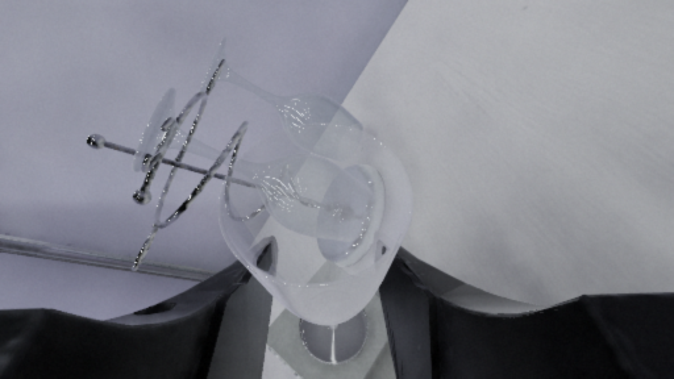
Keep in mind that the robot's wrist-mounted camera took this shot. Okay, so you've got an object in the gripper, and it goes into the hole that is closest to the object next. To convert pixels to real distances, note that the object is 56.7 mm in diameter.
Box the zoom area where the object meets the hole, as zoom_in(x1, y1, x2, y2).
zoom_in(200, 79, 500, 379)
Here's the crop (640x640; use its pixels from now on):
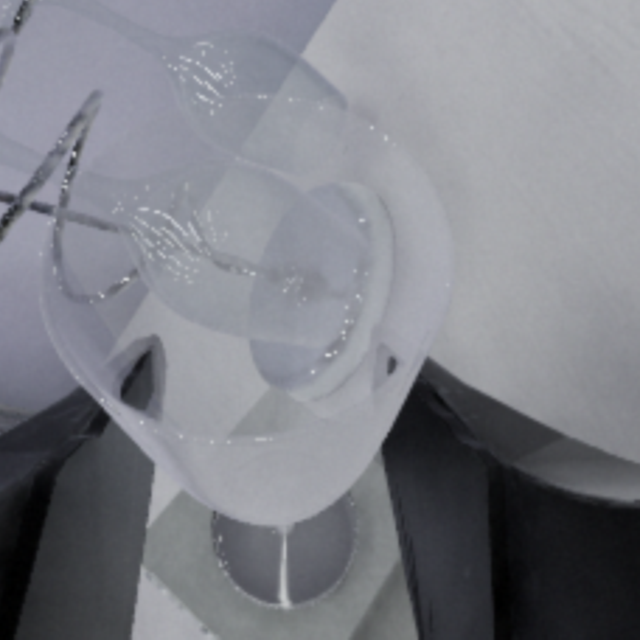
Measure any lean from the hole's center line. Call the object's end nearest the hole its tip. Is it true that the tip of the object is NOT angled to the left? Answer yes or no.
yes
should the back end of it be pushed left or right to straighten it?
right
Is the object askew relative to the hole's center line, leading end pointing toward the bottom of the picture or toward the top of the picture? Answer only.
up
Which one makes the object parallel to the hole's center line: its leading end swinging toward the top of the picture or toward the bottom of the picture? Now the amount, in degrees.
4 deg down
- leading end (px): (285, 527)
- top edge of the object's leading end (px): (285, 455)
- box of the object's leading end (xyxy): [214, 455, 357, 610]
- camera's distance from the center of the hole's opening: 28.7 cm
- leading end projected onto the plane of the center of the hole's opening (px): (285, 531)
